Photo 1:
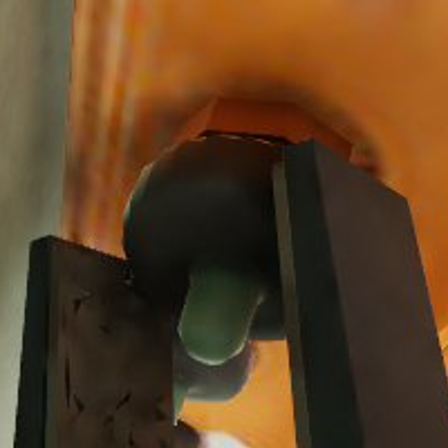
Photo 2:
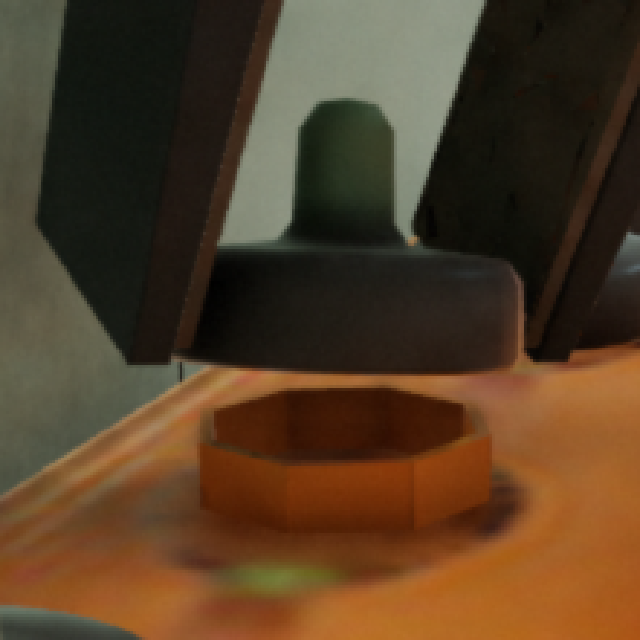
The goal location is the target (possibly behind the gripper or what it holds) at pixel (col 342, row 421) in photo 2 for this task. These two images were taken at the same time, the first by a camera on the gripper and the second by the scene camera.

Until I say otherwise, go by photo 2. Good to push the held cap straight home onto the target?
No. Swing the held cap's back end 3° left and 10° to the near side, pivoting on its leading end. Then slide it straight on.
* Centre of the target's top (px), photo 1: [257, 192]
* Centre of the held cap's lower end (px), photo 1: [246, 222]
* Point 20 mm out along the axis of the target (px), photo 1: [224, 301]
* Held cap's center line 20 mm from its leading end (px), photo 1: [214, 324]
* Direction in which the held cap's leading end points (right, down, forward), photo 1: [0.27, -0.67, 0.69]
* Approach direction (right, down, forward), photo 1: [0.29, -0.79, 0.54]
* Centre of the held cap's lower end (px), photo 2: [338, 361]
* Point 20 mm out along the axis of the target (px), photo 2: [339, 219]
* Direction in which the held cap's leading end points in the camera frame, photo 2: [-0.04, 0.98, 0.21]
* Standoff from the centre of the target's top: 6.1 mm
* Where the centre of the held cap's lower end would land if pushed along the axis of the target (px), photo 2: [339, 421]
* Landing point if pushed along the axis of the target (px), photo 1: [255, 191]
